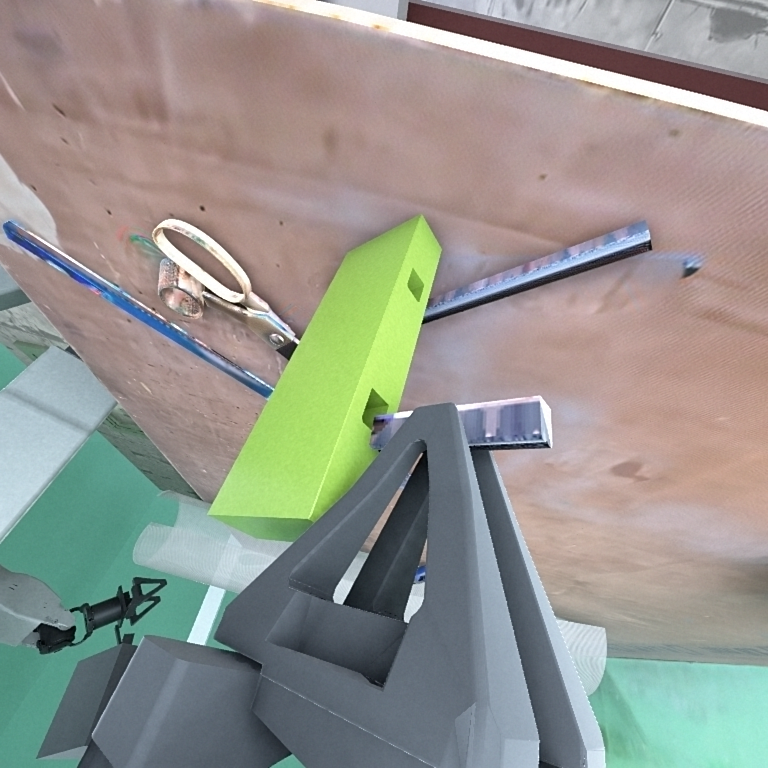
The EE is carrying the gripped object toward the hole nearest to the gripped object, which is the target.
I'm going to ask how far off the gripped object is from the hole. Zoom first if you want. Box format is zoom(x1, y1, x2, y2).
zoom(320, 320, 510, 510)
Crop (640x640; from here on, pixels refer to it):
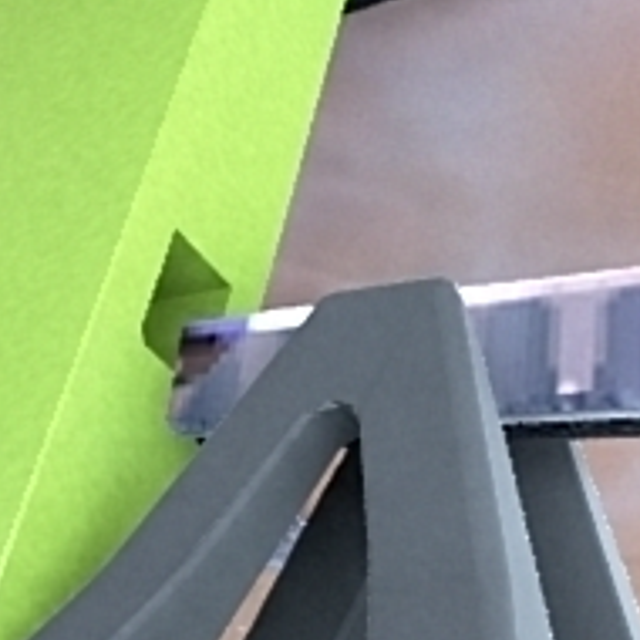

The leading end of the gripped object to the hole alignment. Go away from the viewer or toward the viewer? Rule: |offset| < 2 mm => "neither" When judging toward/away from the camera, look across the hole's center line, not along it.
neither

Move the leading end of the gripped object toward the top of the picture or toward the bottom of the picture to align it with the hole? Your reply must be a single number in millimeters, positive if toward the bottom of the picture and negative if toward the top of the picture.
-8.6
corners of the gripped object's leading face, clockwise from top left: (182,323), (234,354), (218,457), (164,429)
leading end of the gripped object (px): (200,390)

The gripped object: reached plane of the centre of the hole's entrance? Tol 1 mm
yes

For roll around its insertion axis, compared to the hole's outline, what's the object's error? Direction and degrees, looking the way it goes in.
Counterclockwise 12°

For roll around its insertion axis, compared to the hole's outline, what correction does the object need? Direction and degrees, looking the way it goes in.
Clockwise 12°
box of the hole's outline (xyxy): [137, 226, 232, 396]

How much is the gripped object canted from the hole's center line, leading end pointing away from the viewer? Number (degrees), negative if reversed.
1
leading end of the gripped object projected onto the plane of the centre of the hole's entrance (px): (195,391)
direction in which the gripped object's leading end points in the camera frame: [-0.78, 0.17, 0.60]

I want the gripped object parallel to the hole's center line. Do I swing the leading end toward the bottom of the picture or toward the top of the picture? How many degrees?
1° down

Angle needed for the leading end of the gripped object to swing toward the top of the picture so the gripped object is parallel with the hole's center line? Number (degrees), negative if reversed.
-1

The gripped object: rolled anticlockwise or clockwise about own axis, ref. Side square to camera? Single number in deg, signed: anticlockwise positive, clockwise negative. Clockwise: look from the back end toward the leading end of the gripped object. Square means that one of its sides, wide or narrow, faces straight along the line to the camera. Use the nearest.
-24

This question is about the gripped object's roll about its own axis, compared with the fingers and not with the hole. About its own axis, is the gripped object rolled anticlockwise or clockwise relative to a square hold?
anticlockwise
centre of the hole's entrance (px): (187,311)
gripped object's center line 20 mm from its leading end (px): (361,373)
